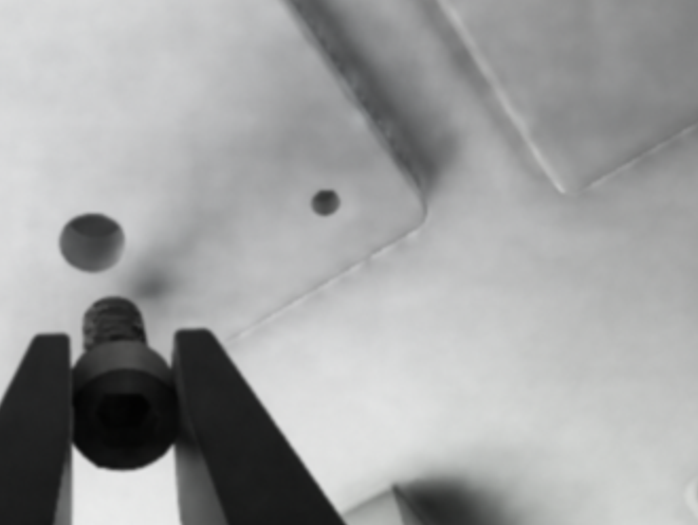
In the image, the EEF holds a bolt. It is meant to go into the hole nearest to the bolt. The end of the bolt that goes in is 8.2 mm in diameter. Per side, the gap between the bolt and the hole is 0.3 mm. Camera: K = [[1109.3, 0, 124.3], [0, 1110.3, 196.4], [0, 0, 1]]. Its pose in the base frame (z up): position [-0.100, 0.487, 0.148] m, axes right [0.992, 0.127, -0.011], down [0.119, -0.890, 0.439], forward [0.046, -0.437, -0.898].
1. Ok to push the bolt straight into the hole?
Not yet. Swing the bolt's rear end 3° to the left and 10° away from the viewer, pivoting on its leading end. Move the bolt 3 mm to the left and 9 mm toward the viewer. Then push it straight in.
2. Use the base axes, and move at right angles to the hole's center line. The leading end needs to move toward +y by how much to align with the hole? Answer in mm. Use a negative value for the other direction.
9
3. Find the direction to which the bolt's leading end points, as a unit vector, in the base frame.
[-0.05, -0.19, -0.98]
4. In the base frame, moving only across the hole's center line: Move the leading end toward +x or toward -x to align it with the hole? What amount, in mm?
4 mm -x
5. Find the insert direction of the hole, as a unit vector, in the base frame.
[0.00, 0.00, -1.00]
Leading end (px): [112, 323]
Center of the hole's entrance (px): [93, 243]
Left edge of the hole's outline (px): [60, 241]
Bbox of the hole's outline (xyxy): [60, 214, 125, 271]
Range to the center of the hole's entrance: 15.1 cm
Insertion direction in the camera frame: [0.01, -0.44, 0.90]
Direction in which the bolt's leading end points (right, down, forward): [-0.06, -0.27, 0.96]
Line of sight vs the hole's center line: 29°
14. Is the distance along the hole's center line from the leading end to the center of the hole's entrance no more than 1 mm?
No
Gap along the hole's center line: 6 mm
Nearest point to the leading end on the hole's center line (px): [91, 264]
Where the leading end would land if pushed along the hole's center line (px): [113, 301]
